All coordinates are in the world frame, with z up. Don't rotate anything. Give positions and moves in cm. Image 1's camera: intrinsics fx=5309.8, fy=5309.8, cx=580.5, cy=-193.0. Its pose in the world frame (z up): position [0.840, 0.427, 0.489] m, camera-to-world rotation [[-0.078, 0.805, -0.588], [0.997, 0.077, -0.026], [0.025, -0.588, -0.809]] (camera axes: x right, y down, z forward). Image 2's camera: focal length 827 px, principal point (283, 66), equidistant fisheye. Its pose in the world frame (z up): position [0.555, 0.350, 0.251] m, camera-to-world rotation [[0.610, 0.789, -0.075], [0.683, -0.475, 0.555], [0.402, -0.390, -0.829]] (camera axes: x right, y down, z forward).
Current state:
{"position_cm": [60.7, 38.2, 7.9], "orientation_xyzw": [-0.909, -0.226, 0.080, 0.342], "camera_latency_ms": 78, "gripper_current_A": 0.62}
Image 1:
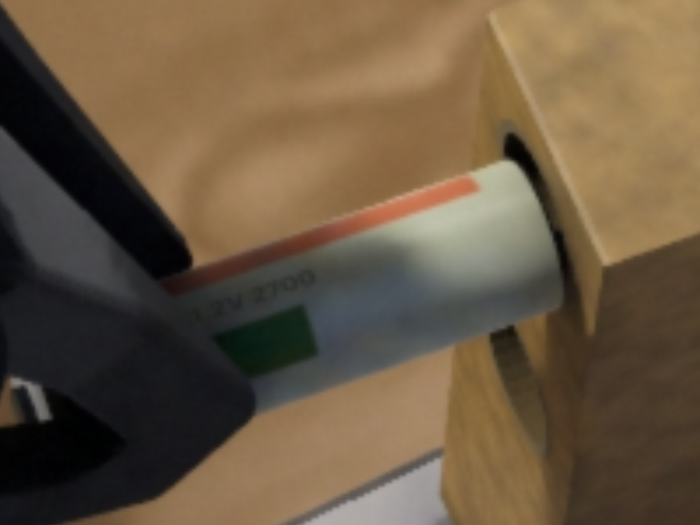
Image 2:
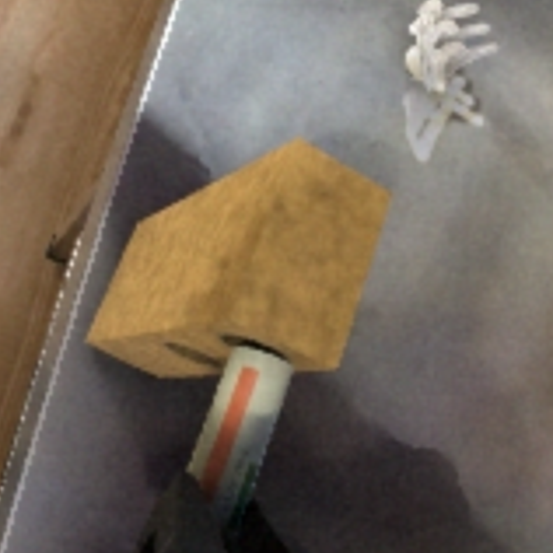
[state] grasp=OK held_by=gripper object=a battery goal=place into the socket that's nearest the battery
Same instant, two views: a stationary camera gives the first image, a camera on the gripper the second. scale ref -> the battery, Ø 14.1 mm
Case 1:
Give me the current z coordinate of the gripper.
7.9 cm

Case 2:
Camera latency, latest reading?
78 ms
